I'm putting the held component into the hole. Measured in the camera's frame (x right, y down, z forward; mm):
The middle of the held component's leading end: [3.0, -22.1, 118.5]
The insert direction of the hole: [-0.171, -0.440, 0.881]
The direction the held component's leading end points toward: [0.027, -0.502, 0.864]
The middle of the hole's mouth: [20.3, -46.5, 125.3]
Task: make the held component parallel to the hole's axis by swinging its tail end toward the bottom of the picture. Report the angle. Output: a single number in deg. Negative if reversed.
-4
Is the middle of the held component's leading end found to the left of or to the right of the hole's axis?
Left
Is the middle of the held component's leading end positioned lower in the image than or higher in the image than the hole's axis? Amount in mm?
18.8 mm lower
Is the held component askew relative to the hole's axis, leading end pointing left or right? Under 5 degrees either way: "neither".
Right
